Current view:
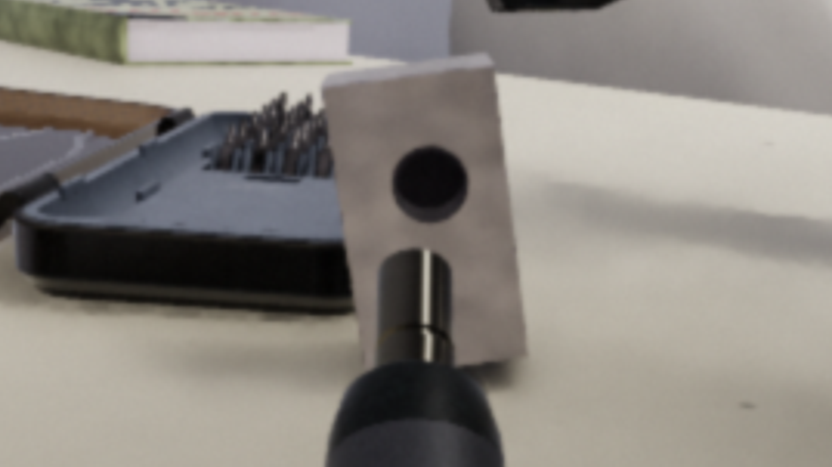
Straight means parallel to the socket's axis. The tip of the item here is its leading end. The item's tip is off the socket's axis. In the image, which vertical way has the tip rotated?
Up
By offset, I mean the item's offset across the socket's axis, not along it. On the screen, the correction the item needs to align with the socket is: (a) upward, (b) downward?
(b) downward
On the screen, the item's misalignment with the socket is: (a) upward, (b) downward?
(a) upward
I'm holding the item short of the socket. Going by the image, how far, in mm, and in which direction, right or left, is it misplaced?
3 mm, left
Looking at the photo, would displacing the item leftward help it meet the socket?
No
